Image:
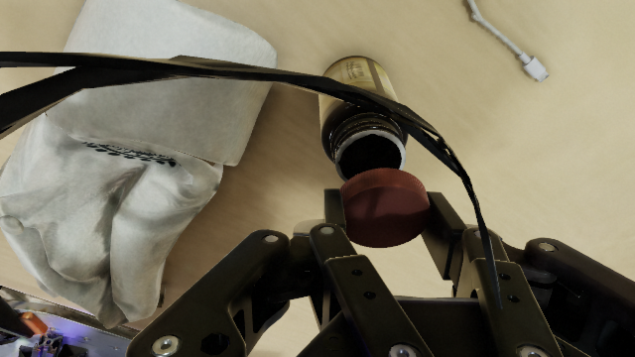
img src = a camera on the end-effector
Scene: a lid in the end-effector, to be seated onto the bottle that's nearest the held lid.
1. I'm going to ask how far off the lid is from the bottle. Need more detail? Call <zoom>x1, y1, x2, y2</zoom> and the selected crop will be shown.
<zoom>330, 110, 480, 260</zoom>
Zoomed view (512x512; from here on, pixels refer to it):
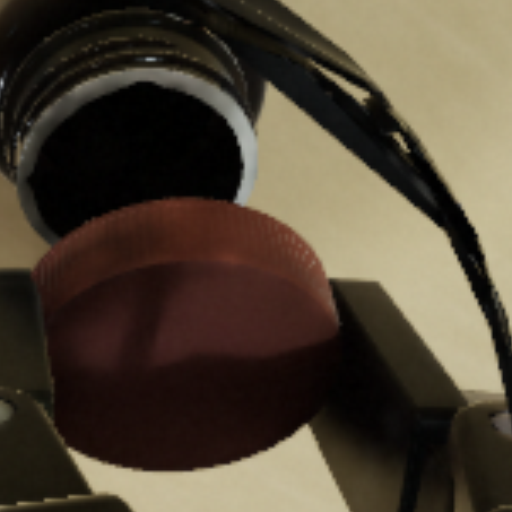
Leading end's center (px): (171, 314)
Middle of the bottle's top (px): (137, 176)
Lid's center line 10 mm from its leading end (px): (180, 371)
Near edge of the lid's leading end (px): (144, 201)
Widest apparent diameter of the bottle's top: 244 px
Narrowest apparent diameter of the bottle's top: 196 px
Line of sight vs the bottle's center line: 36°
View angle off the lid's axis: 46°
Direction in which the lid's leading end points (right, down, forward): [0.02, -0.67, 0.74]
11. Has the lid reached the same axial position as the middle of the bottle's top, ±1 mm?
No
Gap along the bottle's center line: 23.0 mm
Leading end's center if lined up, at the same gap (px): (160, 277)
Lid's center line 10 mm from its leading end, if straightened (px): (183, 366)
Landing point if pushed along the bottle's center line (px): (147, 212)
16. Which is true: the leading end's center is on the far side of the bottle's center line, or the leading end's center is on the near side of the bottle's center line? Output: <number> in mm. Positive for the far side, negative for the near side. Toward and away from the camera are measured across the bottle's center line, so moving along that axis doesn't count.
6.7
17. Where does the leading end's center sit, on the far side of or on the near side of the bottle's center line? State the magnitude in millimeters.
6.7 mm to the far side
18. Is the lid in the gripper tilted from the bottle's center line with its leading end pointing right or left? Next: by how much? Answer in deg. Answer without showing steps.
3° right
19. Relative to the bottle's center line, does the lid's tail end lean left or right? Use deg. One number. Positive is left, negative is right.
3
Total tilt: 5°
